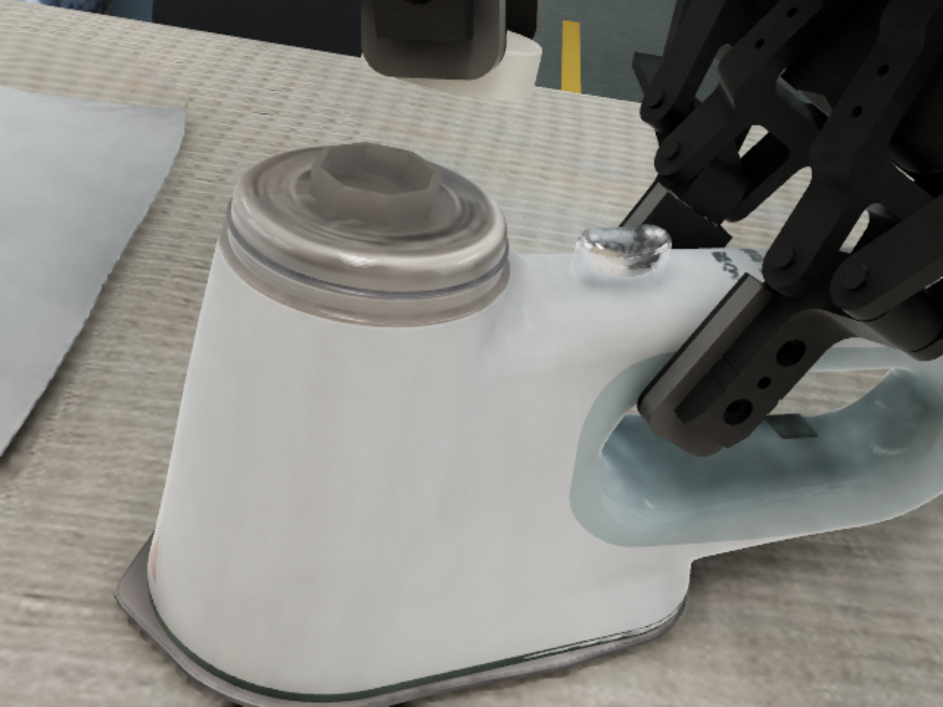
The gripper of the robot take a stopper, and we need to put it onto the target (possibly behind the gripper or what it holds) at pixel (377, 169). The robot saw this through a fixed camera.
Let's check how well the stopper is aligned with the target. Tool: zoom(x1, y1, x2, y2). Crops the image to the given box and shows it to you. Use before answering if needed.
zoom(140, 0, 490, 350)
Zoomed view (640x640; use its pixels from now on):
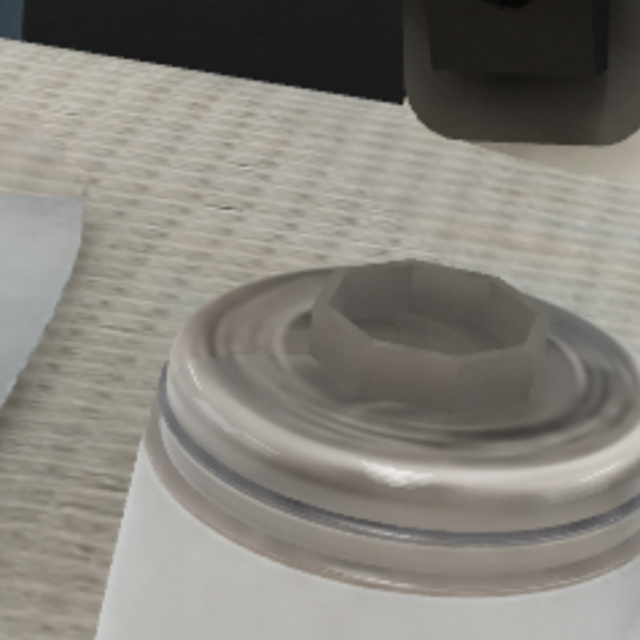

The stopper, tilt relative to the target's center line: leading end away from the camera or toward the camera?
Toward

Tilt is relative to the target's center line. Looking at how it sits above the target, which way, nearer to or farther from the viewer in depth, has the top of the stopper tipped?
Away from the viewer

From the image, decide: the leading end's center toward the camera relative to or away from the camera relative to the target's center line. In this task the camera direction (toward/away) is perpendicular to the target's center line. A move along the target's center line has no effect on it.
Toward

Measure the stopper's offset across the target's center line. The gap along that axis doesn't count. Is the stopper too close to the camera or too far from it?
Too close

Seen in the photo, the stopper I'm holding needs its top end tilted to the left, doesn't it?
Yes

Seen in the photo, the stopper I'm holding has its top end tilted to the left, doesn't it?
No
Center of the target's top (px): [434, 308]
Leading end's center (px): [560, 138]
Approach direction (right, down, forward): [-0.17, 0.84, 0.52]
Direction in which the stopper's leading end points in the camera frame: [-0.21, 0.90, 0.37]
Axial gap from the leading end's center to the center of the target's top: 23 mm
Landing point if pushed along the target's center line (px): [526, 351]
